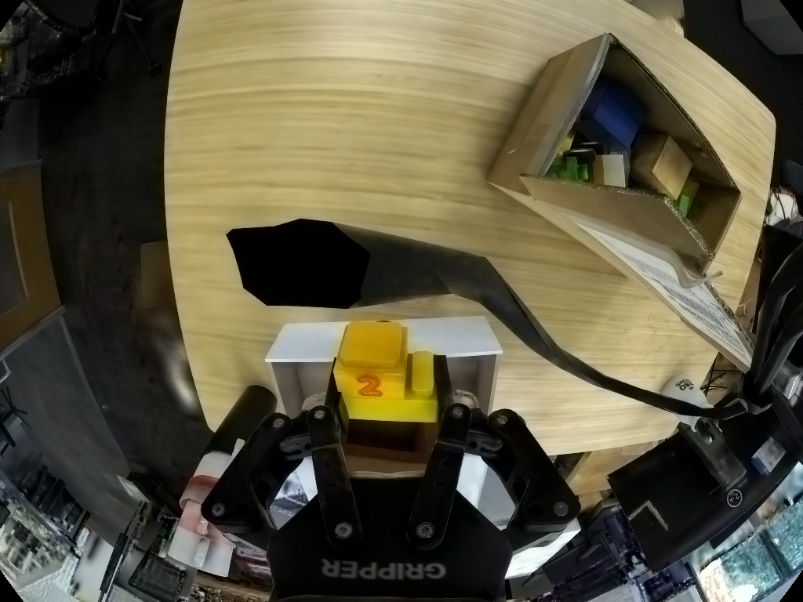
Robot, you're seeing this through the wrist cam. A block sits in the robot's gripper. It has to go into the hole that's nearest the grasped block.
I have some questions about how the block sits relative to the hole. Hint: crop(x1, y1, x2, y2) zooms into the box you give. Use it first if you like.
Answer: crop(270, 290, 480, 500)
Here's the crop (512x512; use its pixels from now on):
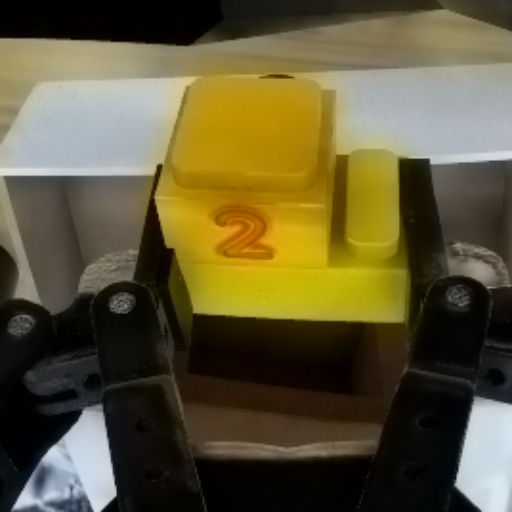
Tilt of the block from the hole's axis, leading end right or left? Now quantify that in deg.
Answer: 12° right
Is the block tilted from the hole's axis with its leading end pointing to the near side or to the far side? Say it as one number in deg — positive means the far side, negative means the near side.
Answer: 15
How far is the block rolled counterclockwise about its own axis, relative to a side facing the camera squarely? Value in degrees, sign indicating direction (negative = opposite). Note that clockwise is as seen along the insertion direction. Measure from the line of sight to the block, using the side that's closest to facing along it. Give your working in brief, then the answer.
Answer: Across its leading end, its midline runs from [194, 256] to [404, 264]
Square to the camera, that would run from [192, 266] to [403, 253]
So it's rolled about 7° clockwise
Answer: -7
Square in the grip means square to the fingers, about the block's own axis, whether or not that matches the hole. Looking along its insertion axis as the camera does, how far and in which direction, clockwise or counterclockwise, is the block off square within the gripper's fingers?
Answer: It's 4° clockwise off square in the fingers.
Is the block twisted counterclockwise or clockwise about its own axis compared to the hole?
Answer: clockwise
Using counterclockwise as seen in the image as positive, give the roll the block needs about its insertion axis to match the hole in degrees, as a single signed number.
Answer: 4
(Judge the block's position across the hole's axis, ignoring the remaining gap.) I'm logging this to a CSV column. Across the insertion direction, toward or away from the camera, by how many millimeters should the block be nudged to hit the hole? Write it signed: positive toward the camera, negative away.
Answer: -11.2
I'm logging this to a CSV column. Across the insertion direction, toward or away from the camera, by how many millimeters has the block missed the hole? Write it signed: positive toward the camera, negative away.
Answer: 11.2
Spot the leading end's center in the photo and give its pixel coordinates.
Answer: [298, 261]
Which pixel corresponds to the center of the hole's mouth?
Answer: [286, 338]
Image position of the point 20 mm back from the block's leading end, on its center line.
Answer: [294, 203]
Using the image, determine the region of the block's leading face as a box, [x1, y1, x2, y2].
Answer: [182, 204, 405, 323]
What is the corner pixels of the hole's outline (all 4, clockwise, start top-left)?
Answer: [197, 280], [372, 306], [385, 398], [186, 373]
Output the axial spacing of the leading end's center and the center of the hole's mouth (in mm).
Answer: 36.1
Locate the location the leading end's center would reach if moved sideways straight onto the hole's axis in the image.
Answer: [318, 236]
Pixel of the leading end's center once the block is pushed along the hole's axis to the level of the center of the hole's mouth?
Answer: [267, 365]
